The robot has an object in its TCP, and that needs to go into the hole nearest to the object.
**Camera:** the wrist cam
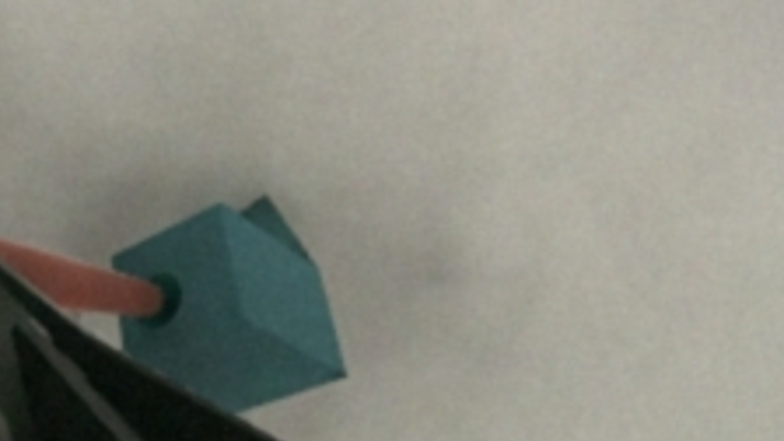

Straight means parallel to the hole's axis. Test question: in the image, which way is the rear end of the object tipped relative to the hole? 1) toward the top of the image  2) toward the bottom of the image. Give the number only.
2
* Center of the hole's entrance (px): (157, 301)
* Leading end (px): (153, 300)
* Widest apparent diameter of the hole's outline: 59 px
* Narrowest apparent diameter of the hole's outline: 44 px
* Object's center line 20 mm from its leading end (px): (82, 286)
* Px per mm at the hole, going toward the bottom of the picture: 5.1
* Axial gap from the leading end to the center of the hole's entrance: 1 mm
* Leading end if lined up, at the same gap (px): (154, 299)
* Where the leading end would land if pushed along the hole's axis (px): (156, 302)
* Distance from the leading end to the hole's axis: 0 mm
